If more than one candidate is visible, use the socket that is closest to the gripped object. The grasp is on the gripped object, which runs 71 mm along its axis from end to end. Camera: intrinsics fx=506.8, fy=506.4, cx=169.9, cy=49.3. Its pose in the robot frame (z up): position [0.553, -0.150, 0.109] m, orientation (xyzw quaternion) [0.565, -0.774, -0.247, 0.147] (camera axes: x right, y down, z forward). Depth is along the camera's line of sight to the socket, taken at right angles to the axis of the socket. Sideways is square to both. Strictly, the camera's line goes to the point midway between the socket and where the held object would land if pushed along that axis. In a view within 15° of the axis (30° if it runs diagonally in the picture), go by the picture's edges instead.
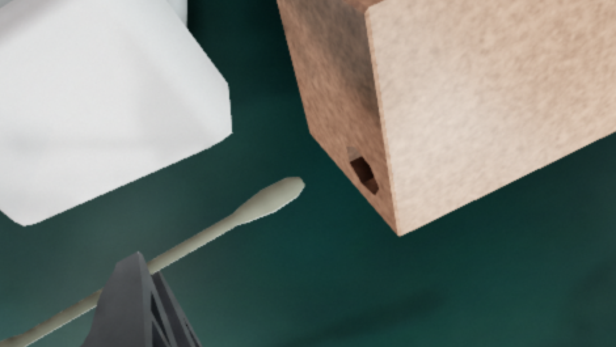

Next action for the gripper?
Swing the gripped object's back end 4° up in the image, pivoting on its leading end. Move the gripped object 2.7 mm down in the image and 2.5 mm away from the camera. Then push it straight in.

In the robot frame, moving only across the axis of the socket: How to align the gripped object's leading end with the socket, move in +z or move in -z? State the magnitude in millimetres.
0.4 mm +z

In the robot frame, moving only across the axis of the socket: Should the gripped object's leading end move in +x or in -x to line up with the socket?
-x

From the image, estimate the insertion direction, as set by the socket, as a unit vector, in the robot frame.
[0.00, -0.95, -0.33]

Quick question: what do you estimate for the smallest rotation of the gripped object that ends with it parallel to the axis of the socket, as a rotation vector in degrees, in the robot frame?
[-3, 1, -3]
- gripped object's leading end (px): [301, 181]
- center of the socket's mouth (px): [361, 169]
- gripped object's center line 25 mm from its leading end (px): [182, 249]
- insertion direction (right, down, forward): [0.91, -0.41, 0.07]
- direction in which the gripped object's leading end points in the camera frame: [0.88, -0.47, 0.08]
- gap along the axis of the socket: 11.7 mm
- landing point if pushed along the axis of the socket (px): [357, 154]
